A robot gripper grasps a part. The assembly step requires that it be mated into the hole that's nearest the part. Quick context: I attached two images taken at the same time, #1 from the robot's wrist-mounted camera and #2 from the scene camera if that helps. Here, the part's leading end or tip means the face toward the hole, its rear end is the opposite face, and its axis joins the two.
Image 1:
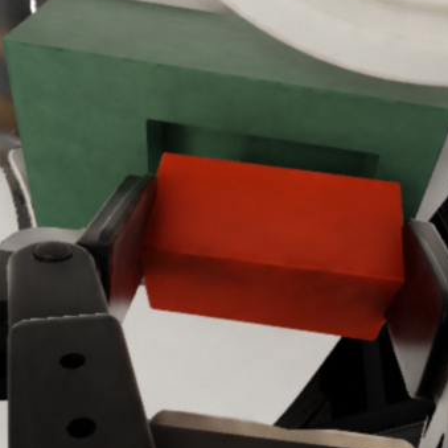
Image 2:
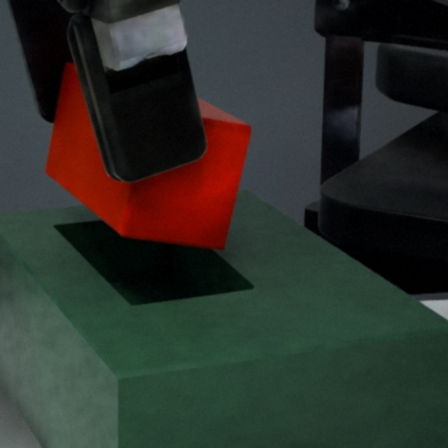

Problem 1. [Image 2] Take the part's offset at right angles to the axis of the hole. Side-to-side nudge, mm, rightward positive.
5 mm
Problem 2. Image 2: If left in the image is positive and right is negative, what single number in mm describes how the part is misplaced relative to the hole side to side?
+5 mm
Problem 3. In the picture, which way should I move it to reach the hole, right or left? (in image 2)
right
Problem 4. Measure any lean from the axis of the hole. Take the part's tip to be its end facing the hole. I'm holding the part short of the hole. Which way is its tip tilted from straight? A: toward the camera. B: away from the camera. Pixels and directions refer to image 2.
A
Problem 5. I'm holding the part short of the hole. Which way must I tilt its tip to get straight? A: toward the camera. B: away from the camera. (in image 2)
B
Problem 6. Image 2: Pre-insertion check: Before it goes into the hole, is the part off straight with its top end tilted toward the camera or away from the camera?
Its top end is tilted 5° away from the camera.
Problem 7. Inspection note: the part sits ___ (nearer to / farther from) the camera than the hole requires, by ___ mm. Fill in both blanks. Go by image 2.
Farther from, 4 mm
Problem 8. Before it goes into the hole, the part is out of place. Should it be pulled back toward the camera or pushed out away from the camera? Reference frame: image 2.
Pulled back
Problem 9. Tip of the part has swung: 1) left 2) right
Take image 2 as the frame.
1
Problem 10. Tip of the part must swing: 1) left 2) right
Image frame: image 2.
2
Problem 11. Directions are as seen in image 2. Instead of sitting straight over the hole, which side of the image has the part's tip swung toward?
Left
